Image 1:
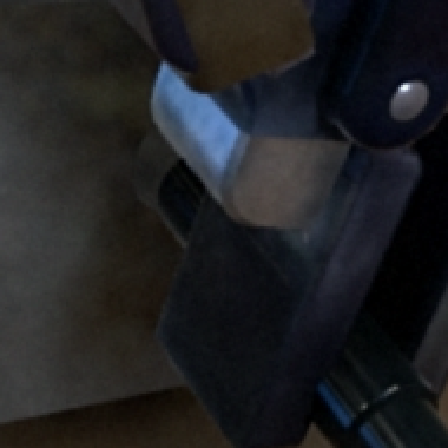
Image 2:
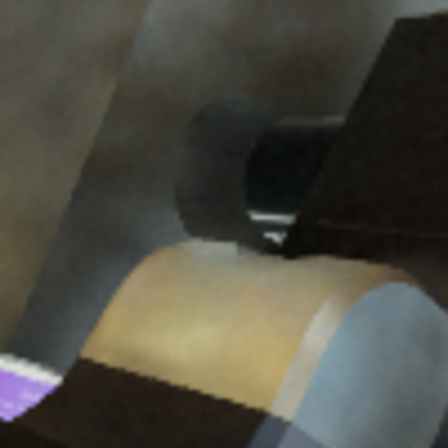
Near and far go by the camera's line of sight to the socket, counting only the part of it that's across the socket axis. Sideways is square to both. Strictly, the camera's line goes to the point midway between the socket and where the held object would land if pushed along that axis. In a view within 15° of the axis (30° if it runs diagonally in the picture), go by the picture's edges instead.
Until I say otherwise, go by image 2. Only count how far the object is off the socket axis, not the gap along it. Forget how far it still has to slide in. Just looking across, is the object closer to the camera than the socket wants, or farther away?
farther away

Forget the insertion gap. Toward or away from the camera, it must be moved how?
Toward the camera

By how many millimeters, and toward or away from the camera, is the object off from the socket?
2 mm away from the camera.
